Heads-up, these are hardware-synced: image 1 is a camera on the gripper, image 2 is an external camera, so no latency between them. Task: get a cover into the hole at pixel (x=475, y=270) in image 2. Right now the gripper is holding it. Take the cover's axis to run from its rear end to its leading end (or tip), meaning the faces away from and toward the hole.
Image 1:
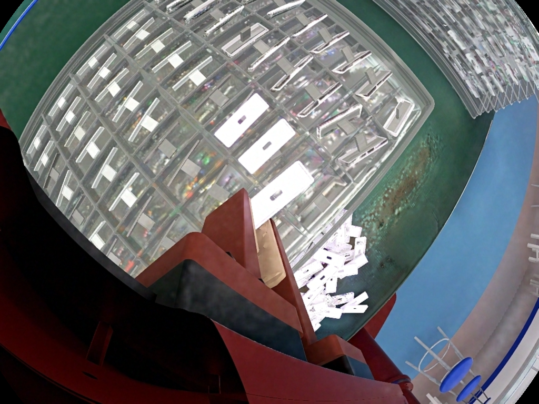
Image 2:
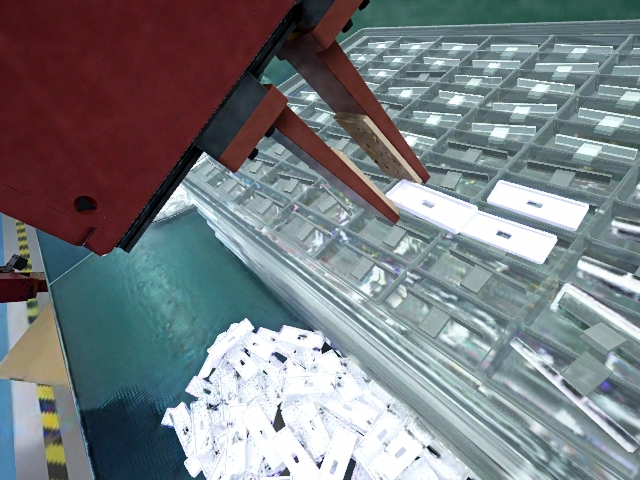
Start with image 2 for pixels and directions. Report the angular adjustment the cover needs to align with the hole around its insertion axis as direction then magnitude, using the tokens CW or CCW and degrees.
CCW 5
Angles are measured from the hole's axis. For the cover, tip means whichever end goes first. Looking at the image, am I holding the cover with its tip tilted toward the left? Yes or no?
No
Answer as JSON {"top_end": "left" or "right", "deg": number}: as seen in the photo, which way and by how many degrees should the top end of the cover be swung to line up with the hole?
{"top_end": "right", "deg": 6}
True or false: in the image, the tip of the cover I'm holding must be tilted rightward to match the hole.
False
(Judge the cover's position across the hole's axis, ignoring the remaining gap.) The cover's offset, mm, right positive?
-15.0 mm
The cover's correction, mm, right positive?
15.0 mm
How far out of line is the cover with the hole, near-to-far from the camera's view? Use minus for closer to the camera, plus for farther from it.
+13.1 mm
